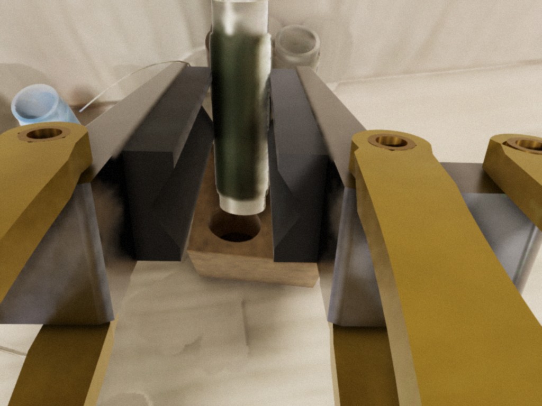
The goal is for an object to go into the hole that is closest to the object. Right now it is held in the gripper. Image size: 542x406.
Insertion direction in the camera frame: [-0.03, 0.40, 0.92]

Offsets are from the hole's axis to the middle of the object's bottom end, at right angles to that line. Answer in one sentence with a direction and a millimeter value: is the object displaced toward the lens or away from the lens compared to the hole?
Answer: It is displaced 4.0 mm away from the lens.

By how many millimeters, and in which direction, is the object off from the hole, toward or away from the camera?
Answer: 4.0 mm away from the camera
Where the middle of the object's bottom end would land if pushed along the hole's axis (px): (243, 210)

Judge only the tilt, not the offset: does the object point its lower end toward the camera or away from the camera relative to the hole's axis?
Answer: Toward

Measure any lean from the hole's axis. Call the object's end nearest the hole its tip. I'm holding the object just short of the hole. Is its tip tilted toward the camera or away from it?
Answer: Toward the camera.
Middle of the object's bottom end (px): (242, 206)
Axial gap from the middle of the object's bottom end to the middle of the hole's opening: 4.2 mm
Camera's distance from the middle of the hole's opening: 14.6 cm

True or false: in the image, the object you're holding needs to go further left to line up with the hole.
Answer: True

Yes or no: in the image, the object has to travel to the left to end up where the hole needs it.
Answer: Yes
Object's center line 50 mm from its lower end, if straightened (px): (236, 119)

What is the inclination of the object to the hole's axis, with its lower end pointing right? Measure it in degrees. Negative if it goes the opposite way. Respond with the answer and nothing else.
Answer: -4

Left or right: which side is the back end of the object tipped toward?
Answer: Right
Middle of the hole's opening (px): (234, 222)
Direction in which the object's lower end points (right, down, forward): [-0.02, 0.86, 0.51]
